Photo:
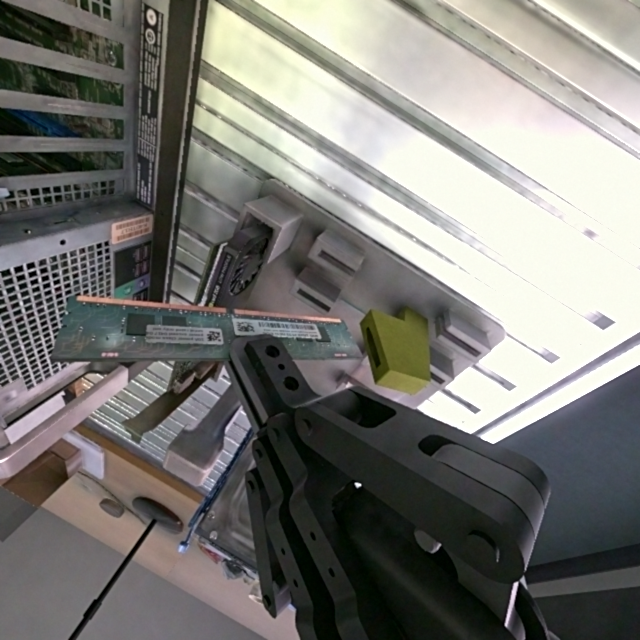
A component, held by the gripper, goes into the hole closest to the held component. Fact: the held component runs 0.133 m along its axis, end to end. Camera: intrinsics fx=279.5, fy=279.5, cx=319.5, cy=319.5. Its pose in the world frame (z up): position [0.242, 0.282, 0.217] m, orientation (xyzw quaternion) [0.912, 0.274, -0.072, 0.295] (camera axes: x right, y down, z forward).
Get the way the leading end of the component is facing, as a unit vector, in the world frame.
[0.75, 0.01, -0.66]
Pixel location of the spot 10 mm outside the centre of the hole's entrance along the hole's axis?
(359, 341)
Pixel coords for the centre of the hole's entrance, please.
(372, 346)
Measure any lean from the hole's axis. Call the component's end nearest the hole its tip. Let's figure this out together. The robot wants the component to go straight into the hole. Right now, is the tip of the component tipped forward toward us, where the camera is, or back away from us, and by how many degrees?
Back away from us, 13 degrees.
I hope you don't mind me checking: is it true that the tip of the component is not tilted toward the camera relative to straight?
Yes
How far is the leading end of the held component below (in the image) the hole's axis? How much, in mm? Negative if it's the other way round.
-1
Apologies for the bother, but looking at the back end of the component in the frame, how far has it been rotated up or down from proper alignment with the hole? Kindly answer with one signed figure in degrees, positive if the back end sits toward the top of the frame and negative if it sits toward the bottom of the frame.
-12°
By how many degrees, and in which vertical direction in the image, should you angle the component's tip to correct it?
12° down
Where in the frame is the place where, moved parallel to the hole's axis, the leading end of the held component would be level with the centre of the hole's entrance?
(372, 345)
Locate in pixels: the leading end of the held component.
(352, 338)
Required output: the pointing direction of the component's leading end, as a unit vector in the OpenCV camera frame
[0.83, 0.07, 0.55]
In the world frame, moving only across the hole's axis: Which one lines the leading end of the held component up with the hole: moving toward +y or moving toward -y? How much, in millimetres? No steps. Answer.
-y, 1 mm
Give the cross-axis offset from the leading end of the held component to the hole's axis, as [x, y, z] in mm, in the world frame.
[0.0, -0.7, 0.1]
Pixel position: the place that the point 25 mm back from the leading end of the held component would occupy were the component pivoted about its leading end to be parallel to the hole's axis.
(316, 326)
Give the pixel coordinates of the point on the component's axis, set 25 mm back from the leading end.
(318, 336)
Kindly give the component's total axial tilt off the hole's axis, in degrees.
18 degrees
